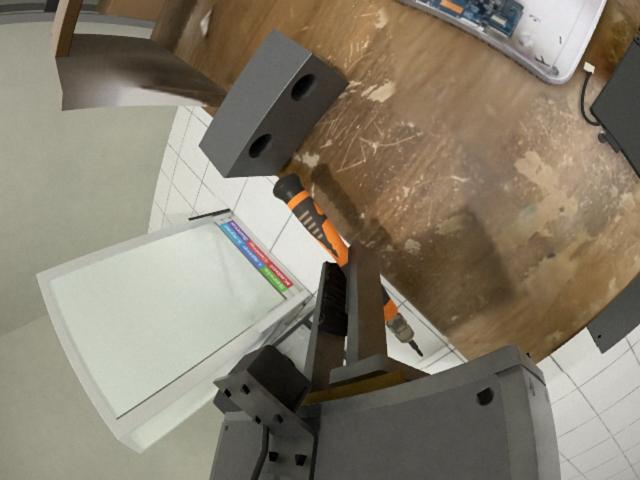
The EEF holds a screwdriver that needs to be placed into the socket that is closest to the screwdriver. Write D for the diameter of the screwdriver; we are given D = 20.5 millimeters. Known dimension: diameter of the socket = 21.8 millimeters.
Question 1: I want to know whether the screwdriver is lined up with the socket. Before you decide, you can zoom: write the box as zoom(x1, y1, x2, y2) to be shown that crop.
zoom(210, 110, 400, 300)
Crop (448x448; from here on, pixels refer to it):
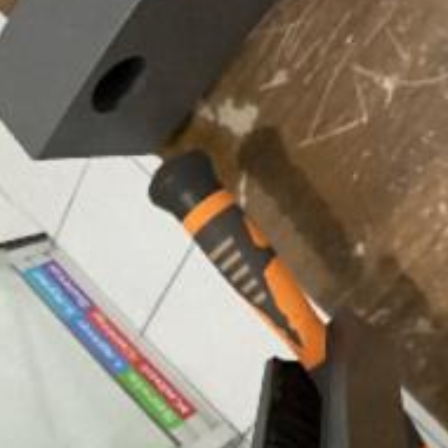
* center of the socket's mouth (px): [121, 85]
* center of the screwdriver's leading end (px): [167, 161]
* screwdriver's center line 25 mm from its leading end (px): [224, 232]
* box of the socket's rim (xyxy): [90, 55, 150, 113]
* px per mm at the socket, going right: 3.4
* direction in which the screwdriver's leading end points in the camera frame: [-0.62, -0.78, 0.01]
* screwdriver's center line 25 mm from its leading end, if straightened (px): [226, 226]
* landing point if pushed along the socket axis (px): [103, 92]
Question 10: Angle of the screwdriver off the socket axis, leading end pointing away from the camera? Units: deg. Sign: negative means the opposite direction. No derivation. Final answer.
-8
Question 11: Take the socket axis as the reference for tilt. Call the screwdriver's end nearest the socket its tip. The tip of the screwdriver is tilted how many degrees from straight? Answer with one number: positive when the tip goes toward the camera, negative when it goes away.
+8°
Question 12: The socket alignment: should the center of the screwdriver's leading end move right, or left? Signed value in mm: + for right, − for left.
5.3
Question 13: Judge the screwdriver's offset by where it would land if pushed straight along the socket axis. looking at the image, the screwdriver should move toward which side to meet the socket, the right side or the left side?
the right side
